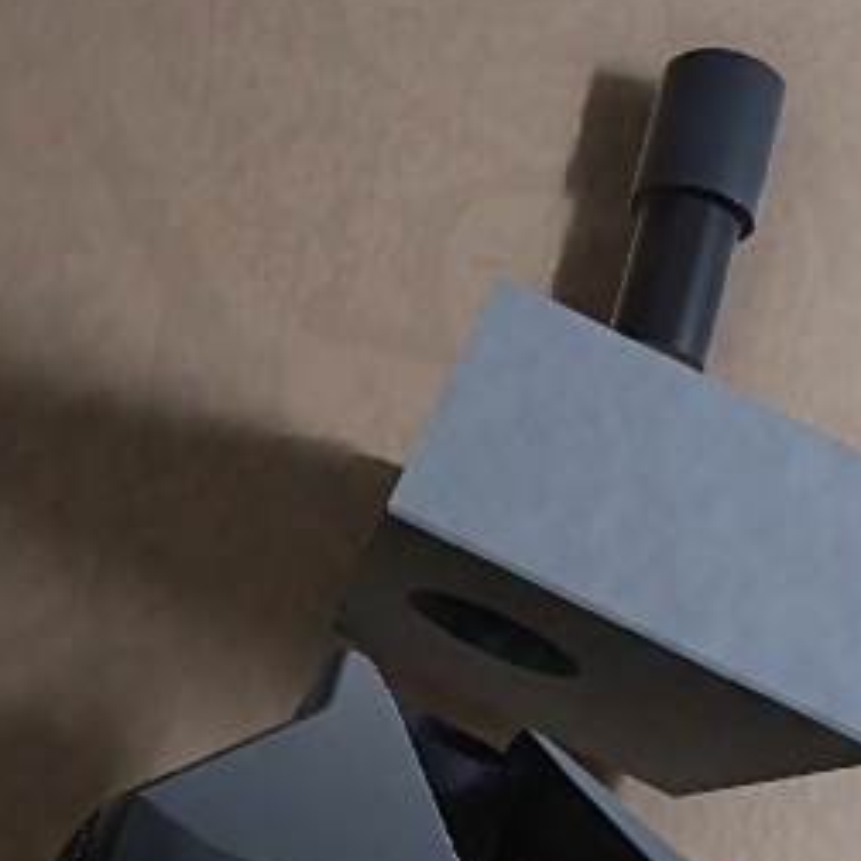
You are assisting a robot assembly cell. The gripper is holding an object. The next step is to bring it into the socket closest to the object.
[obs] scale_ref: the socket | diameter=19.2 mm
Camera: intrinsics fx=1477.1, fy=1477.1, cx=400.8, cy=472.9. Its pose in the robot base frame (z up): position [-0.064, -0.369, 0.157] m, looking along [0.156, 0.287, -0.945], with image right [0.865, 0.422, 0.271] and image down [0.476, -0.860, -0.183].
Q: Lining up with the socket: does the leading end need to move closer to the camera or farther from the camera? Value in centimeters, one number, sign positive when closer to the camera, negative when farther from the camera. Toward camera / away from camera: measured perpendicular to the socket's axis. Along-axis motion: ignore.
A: -0.99
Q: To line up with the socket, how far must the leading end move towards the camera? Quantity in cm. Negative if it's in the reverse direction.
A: -0.99
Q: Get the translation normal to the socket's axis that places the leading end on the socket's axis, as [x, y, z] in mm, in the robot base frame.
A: [3.2, 0.0, -9.4]
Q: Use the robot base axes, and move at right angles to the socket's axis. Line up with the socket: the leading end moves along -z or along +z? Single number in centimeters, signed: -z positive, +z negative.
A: 0.94
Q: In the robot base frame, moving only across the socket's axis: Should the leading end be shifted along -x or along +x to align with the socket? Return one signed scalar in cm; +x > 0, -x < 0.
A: 0.32
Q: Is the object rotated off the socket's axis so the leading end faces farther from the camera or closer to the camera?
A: closer
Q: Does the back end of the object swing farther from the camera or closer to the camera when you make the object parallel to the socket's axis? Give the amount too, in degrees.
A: closer, 16°
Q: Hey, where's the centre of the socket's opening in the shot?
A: (492, 634)
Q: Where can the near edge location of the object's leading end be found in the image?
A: (435, 743)
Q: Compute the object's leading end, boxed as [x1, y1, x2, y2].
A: [355, 690, 527, 775]
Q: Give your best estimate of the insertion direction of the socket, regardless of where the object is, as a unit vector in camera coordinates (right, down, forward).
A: [0.42, -0.86, 0.29]
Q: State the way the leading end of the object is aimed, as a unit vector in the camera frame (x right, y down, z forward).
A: [0.42, -0.91, 0.02]
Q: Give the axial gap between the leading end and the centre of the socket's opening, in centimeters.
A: 1.27 cm
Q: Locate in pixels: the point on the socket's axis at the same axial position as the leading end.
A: (440, 748)
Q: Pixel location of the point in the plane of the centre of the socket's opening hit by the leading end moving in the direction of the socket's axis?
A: (495, 611)
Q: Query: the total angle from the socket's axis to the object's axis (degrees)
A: 16°
